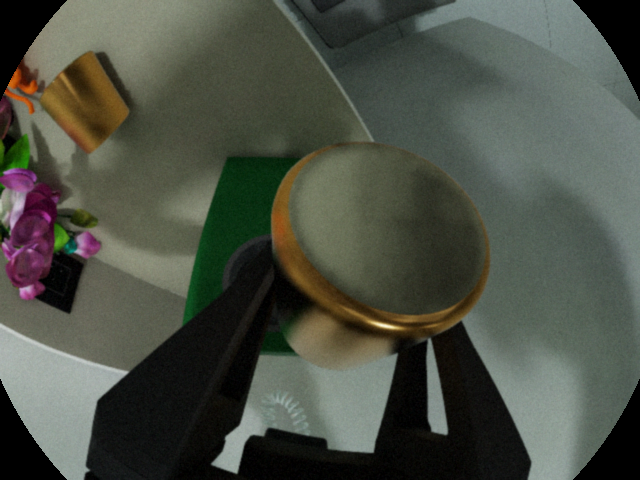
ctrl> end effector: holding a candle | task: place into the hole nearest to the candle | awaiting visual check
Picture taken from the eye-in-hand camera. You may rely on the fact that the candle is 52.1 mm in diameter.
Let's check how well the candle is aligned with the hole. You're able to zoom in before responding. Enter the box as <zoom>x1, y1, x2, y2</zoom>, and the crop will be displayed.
<zoom>170, 70, 550, 450</zoom>
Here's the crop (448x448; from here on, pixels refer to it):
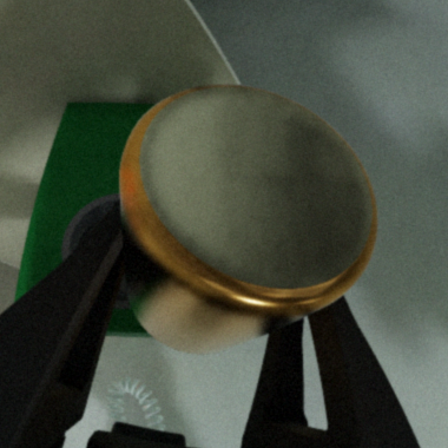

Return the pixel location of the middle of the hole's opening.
(124, 245)

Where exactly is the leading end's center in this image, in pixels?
(201, 279)

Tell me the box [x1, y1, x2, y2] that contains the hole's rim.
[69, 198, 179, 300]

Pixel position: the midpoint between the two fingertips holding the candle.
(220, 219)

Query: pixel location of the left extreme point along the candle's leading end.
(126, 270)

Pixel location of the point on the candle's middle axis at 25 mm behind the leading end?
(217, 253)

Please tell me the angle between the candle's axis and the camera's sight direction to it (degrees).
20

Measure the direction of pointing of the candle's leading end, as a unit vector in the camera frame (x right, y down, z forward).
[-0.10, 0.54, 0.84]

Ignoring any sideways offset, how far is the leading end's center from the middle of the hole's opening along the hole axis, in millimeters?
31 mm

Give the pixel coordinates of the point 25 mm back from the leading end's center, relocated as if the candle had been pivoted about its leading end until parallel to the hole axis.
(218, 252)

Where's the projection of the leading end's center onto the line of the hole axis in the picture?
(120, 212)

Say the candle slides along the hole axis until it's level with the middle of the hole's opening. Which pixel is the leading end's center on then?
(187, 300)

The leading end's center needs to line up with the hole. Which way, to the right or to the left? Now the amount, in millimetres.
33 mm left

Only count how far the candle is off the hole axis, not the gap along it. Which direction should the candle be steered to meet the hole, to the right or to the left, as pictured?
It should be steered to the left.

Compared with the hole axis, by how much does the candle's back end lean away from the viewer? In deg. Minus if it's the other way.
-1

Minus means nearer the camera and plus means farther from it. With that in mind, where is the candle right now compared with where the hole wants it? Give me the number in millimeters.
-22 mm

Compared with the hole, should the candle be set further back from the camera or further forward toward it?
Further back
